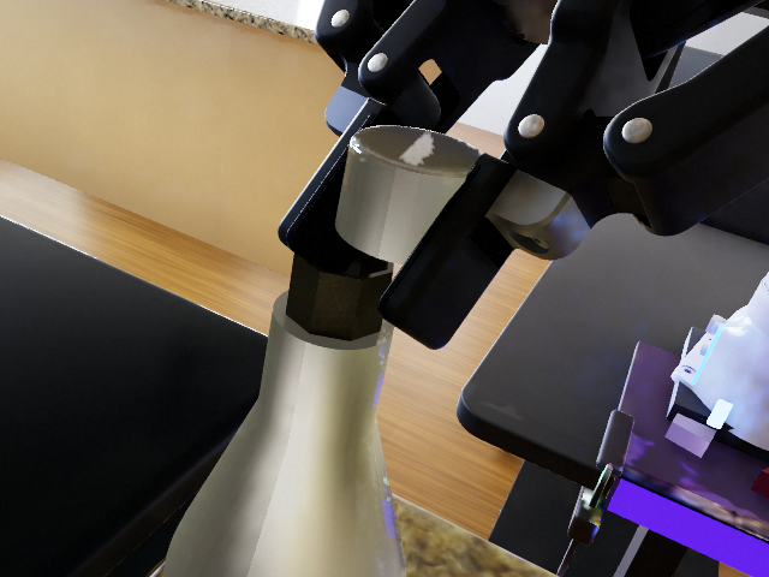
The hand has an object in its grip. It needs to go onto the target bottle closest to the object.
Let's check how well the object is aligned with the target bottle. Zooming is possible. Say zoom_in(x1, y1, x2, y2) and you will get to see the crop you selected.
zoom_in(210, 80, 570, 440)
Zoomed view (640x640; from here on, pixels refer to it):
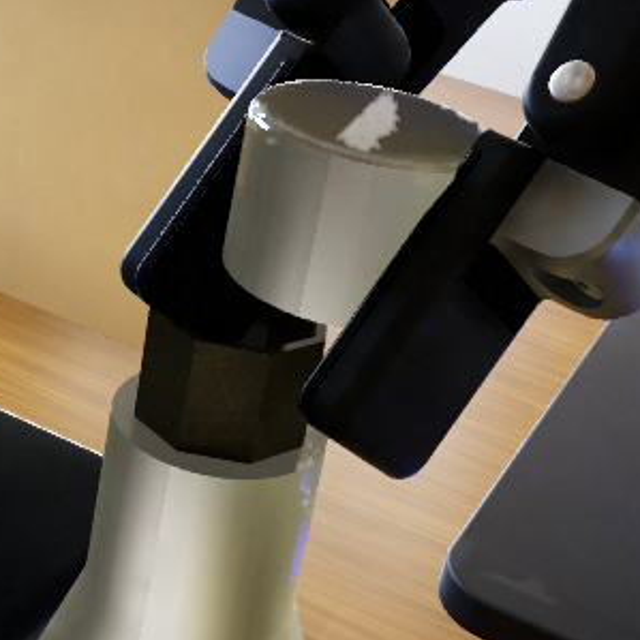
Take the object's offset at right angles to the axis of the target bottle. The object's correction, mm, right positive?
-12.3 mm
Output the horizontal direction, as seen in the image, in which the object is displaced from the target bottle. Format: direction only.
right
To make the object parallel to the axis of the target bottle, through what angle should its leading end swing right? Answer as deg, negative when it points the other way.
0
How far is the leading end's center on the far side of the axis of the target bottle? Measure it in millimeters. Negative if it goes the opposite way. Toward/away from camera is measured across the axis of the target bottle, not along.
-9.0
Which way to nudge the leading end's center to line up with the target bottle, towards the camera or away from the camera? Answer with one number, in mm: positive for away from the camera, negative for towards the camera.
9.0
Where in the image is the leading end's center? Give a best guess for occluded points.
(345, 272)
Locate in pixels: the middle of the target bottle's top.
(241, 308)
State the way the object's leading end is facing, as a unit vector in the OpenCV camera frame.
[-0.18, 0.86, 0.48]
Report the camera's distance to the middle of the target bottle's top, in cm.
16.6 cm
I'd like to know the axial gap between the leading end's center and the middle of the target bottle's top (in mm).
12.0
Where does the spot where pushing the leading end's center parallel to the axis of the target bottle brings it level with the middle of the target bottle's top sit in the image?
(326, 356)
